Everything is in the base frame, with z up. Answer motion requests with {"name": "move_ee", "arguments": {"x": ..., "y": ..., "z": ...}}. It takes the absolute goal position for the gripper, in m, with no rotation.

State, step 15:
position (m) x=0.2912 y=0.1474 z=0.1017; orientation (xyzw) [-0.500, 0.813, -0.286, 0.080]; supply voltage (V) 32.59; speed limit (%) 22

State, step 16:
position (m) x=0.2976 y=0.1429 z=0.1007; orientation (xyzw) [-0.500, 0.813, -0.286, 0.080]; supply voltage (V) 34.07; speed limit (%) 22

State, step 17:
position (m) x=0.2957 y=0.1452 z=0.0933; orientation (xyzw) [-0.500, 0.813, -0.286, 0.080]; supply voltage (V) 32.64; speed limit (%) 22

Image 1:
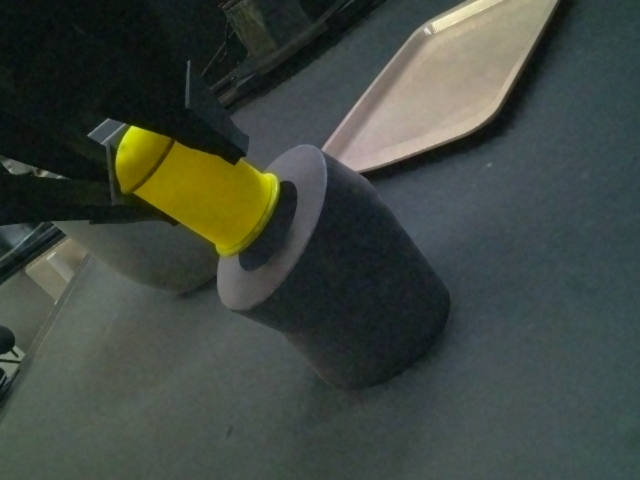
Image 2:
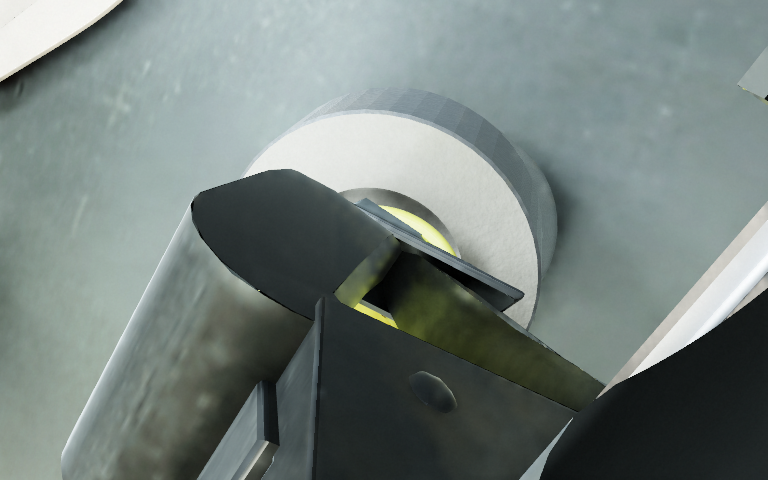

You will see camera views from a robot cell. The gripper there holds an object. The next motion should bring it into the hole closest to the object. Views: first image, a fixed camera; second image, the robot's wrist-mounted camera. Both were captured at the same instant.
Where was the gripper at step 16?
x=0.2976 y=0.1429 z=0.1007
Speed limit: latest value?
22%
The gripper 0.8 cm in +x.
{"name": "move_ee", "arguments": {"x": 0.3037, "y": 0.1452, "z": 0.0933}}
